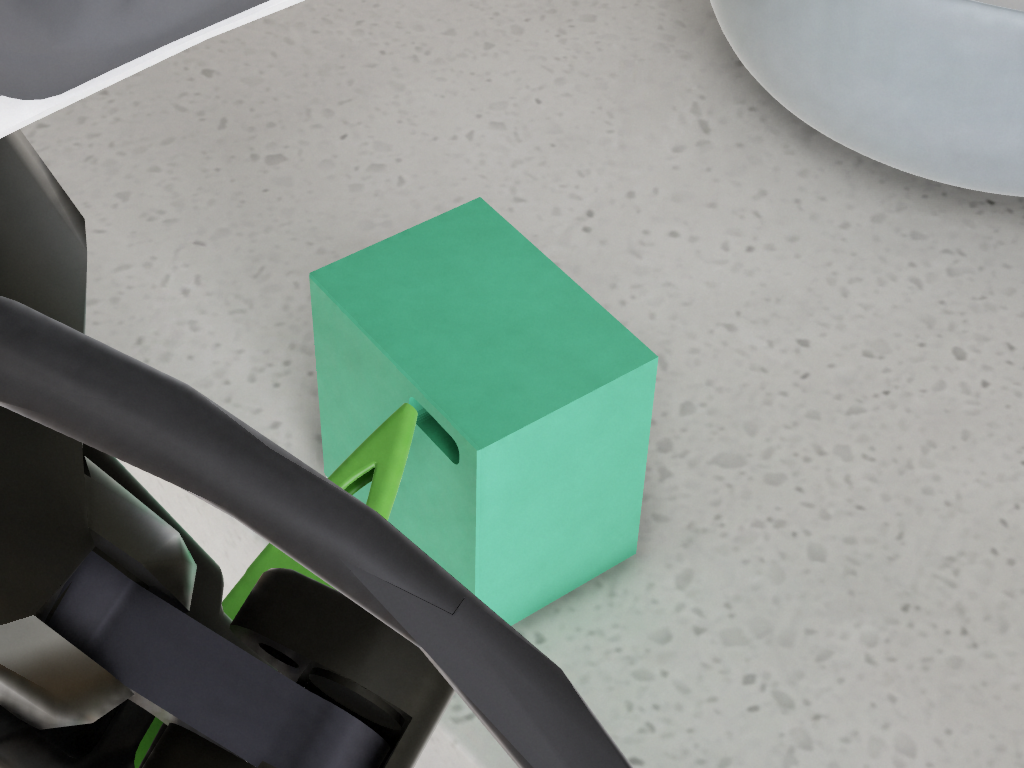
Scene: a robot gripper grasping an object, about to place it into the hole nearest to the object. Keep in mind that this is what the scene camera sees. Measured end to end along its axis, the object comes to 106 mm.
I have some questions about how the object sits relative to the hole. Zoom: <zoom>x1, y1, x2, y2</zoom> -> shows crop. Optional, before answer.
<zoom>250, 250, 560, 560</zoom>
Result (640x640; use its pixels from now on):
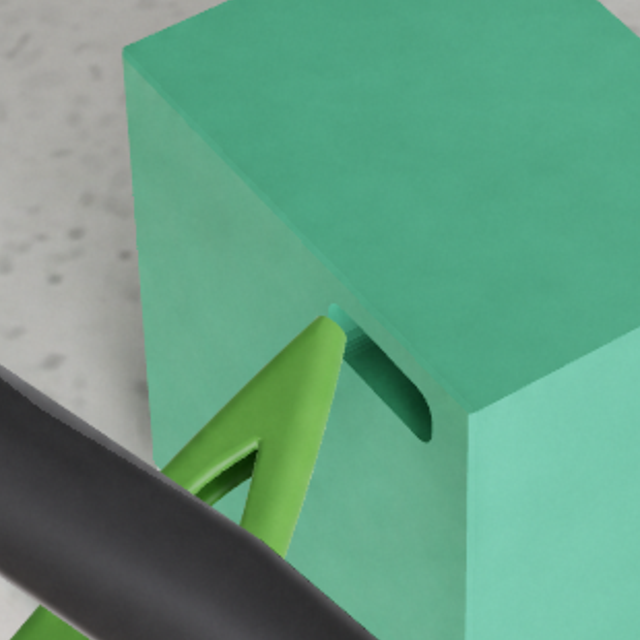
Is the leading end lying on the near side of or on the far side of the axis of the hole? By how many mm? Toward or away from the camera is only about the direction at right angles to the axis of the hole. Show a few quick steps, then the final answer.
Leading end at [333, 327], hole at [379, 372]
Gap along the axis ≈ 5.8 mm
Pushed straight in, it lands at [390, 299]
Its miss has a component of 43.0 px to the near side
Scale that way ≈ 4.61 px/mm
Offset = 43.0 / 4.61 = 9.3 mm
Answer: 9.3 mm to the near side
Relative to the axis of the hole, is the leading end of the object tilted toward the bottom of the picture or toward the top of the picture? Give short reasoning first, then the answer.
Leading end at [333, 327]
10 mm back along its center line: [270, 427]
If it were straight, that would be at [231, 378]
The difference has a component of 61.1 px toward the bottom of the picture
At about 12.26 px/mm, that's 61.1 / 12.26 = 5.0 mm
Its rear end leans asin(5.0 / 10) = 30° that way, so its leading end points toward the top of the picture
Answer: Up
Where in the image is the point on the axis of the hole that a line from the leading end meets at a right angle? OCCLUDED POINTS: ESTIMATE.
[323, 400]
